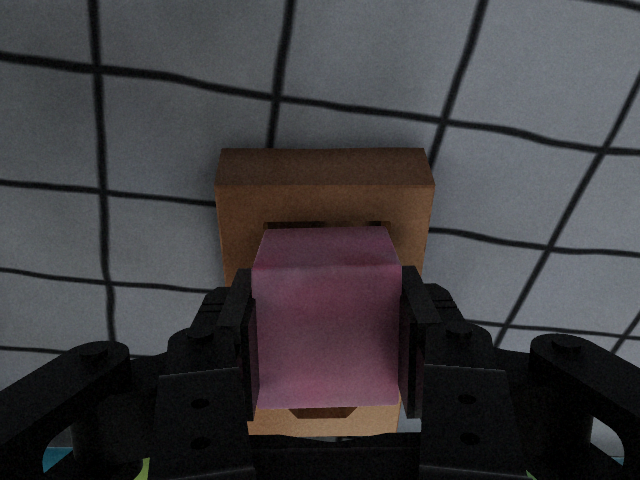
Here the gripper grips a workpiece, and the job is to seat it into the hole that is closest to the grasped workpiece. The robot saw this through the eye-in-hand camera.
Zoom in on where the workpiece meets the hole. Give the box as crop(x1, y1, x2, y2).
crop(190, 70, 510, 390)
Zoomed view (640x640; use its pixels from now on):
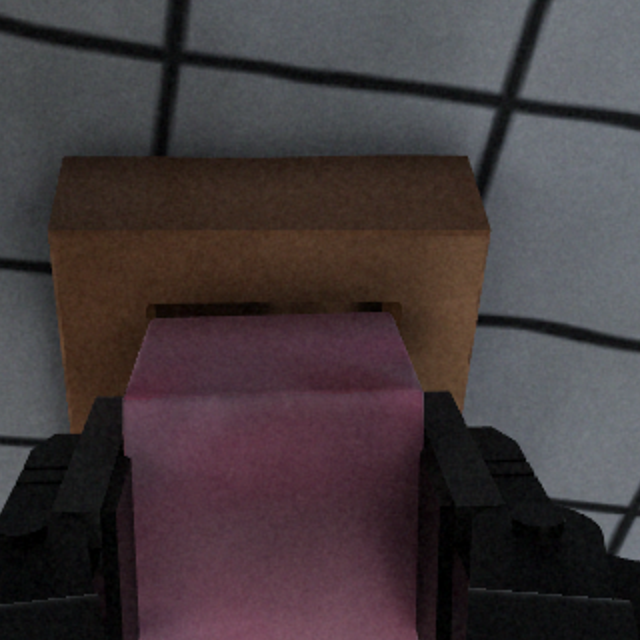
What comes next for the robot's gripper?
Tilt the workpiece's back end 22 deg farther from the camera, pivoting on its leading end. Move the workpiece 1.7 mm farther from the camera. Then slide it straight in.
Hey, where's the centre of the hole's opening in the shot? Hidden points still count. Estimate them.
[271, 404]
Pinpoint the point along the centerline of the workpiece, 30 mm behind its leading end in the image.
[277, 525]
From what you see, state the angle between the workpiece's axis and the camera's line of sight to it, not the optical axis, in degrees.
21 deg
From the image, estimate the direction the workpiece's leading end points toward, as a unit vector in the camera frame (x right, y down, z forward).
[-0.01, -0.28, 0.96]
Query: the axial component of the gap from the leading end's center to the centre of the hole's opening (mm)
8.4 mm
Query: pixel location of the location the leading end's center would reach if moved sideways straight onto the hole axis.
[273, 443]
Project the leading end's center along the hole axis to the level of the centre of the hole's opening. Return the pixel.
[270, 395]
